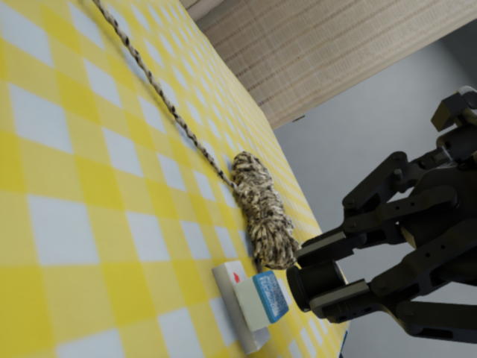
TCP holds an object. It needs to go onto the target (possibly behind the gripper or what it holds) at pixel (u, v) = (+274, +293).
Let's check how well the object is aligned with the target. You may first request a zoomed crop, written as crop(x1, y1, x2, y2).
crop(240, 218, 380, 358)
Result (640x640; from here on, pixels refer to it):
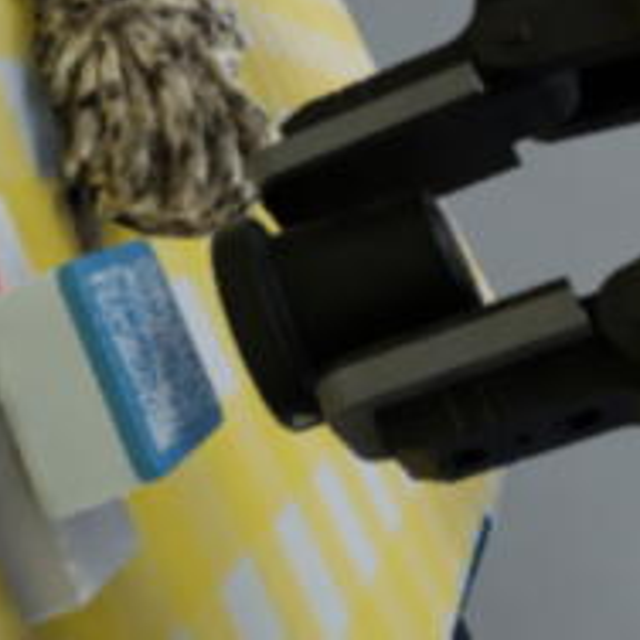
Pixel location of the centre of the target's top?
(155, 344)
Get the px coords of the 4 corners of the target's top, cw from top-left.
(72, 257), (149, 234), (229, 421), (164, 482)
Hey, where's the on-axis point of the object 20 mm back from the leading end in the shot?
(375, 283)
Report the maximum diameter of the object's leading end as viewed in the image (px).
220 px
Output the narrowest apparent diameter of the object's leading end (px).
42 px
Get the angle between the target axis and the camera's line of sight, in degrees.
73 deg
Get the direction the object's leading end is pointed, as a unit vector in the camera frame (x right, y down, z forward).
[-0.88, 0.42, 0.23]
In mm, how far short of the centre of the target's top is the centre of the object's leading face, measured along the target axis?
13.3 mm
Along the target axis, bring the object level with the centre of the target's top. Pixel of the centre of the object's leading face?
(174, 362)
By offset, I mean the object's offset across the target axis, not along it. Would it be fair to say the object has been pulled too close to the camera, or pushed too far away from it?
pushed
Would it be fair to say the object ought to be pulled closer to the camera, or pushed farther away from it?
pulled
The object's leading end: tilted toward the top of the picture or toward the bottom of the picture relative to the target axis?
Up
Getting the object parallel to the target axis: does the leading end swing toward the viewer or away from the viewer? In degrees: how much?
Away, 1 deg
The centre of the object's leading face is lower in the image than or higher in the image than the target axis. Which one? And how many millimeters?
Lower, 3.4 mm
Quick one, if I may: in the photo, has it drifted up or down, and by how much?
Down, 3.4 mm
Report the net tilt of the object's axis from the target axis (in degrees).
2 deg
